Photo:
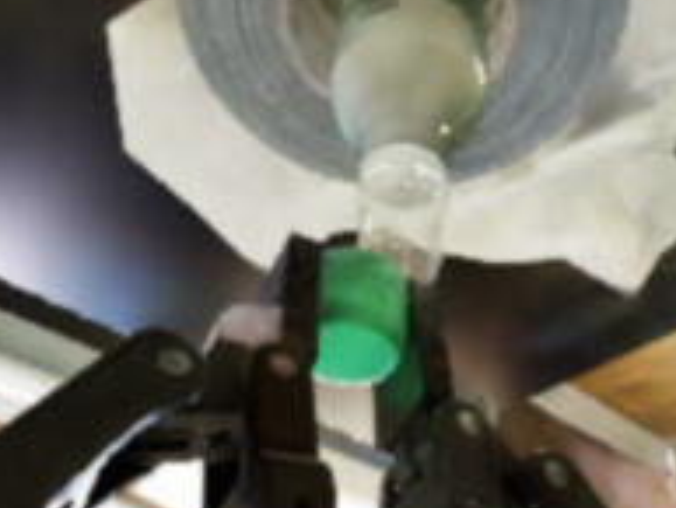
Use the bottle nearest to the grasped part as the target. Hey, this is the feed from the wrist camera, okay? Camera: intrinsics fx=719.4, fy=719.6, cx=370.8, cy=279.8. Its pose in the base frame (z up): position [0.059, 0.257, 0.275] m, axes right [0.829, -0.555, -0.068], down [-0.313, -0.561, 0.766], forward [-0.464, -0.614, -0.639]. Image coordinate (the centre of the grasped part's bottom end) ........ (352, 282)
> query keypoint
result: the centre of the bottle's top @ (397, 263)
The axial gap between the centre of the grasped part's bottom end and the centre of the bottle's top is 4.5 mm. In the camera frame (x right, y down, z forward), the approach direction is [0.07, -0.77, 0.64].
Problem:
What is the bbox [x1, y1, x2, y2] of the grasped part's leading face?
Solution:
[299, 246, 406, 315]
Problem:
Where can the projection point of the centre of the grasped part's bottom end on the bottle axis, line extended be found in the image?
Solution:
(396, 277)
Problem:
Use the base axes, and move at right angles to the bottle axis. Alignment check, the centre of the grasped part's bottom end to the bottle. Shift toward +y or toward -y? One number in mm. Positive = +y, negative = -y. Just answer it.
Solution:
-3.4
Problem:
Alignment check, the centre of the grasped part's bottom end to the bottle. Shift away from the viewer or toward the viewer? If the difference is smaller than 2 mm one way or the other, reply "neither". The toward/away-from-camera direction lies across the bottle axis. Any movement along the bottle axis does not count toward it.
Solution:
toward
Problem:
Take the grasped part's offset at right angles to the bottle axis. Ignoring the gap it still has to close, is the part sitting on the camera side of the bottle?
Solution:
No
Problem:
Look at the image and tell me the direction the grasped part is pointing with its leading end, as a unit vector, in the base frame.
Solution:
[0.00, 0.00, -1.00]
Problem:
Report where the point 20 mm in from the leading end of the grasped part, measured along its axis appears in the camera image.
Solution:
(345, 353)
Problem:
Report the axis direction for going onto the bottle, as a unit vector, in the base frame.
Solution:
[0.00, 0.00, -1.00]
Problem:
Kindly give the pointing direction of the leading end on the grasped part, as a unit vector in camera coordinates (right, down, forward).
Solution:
[0.07, -0.77, 0.64]
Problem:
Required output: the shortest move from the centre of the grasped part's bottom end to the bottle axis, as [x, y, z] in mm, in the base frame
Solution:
[10.1, -3.4, 0.0]
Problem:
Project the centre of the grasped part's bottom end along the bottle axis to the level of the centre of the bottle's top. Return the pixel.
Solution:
(354, 268)
